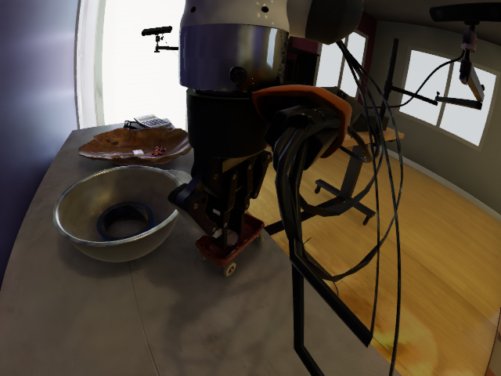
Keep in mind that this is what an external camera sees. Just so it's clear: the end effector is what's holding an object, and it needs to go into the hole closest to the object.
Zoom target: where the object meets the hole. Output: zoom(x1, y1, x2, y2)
zoom(150, 180, 280, 310)
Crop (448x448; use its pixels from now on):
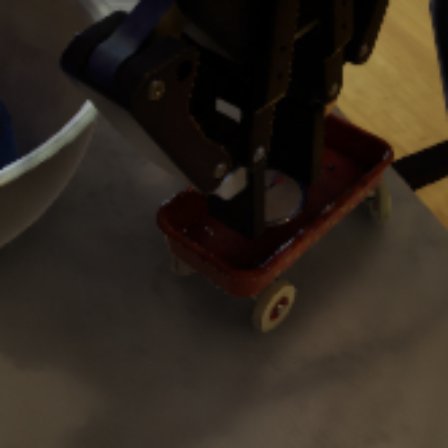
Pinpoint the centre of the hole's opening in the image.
(282, 181)
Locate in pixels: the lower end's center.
(264, 196)
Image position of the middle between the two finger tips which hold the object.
(265, 197)
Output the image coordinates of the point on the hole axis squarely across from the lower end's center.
(283, 168)
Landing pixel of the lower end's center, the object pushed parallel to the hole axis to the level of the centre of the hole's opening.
(263, 209)
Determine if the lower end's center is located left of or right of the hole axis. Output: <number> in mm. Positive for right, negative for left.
-6.3
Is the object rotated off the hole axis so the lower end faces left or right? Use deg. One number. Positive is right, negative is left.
4
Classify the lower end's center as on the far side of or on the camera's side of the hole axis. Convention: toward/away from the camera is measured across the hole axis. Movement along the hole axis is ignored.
Camera's side
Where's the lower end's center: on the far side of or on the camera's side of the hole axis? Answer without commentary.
Camera's side
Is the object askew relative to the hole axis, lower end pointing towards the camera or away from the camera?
Away
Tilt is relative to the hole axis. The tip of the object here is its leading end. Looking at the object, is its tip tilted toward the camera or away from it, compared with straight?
away
